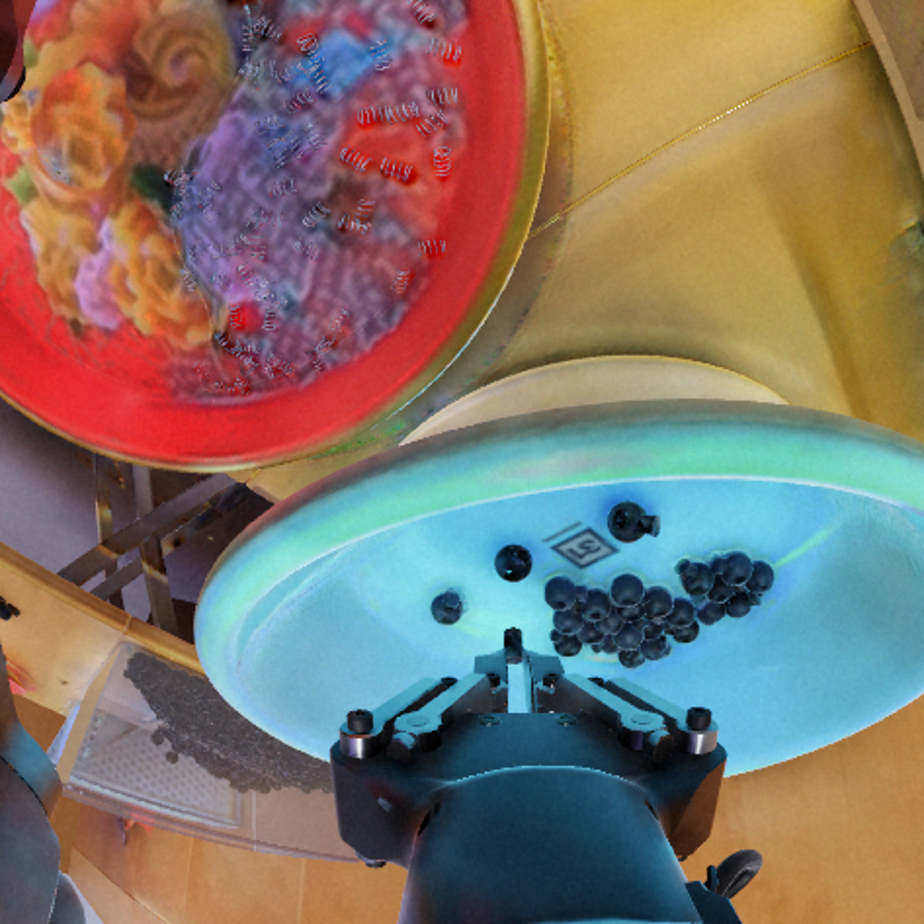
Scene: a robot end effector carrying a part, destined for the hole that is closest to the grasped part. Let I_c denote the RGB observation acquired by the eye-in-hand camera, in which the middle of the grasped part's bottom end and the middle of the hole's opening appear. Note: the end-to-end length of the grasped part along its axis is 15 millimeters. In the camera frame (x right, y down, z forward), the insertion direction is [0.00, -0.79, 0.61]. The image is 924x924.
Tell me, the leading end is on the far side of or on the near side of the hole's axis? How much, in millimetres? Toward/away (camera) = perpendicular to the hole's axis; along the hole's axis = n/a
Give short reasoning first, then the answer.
Leading end at [513, 627], hole at [513, 575]
Gap along the axis ≈ 26.0 mm
Pushed straight in, it lands at [513, 577]
Its miss has a component of 1.9 px to the far side
Scale that way ≈ 1.18 px/mm
Offset = 1.9 / 1.18 = 1.6 mm
Answer: 1.6 mm to the far side
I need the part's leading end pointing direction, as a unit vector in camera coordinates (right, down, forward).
[-0.02, -0.80, 0.60]
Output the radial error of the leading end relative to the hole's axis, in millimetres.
1.7
